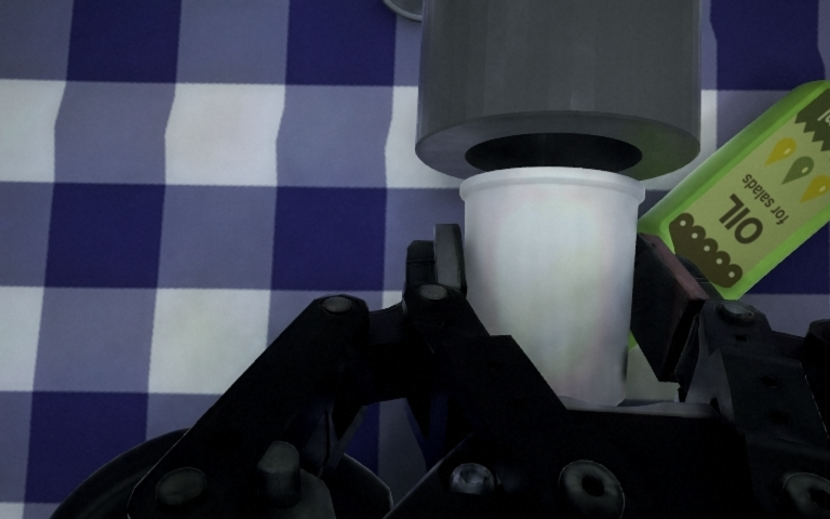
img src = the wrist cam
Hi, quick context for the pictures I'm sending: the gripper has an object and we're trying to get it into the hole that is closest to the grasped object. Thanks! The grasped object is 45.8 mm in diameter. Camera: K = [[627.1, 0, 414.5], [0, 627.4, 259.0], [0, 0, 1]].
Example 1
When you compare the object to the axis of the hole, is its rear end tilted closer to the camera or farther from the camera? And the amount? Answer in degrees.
0°
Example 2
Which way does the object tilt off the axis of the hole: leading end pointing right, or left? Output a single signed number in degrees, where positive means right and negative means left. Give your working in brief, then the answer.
Leading end at [549, 189]
30 mm back along its center line: [545, 307]
If it were straight, that would be at [545, 307]
The difference has a component of 0.8 px left
At about 4.09 px/mm, that's 0.8 / 4.09 = 0.2 mm
Its rear end leans asin(0.2 / 30) = 0° that way
Answer: 0
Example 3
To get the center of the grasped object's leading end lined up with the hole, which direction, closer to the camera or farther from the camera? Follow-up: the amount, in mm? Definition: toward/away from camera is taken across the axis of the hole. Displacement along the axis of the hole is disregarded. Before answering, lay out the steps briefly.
Leading end at [549, 189], hole at [550, 159]
Gap along the axis ≈ 10.1 mm
Pushed straight in, it lands at [551, 150]
Its miss has a component of 8.2 px closer to the camera
Scale that way ≈ 1.03 px/mm
Offset = 8.2 / 1.03 = 8.0 mm
Answer: 8.0 mm farther
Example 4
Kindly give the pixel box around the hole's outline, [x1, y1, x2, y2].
[464, 132, 642, 179]
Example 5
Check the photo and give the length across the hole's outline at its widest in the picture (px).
178
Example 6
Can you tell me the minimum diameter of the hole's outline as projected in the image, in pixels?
47
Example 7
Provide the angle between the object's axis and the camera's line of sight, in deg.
77
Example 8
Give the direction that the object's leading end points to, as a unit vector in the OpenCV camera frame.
[0.06, -0.99, 0.11]
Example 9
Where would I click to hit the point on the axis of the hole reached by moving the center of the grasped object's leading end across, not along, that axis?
[549, 195]
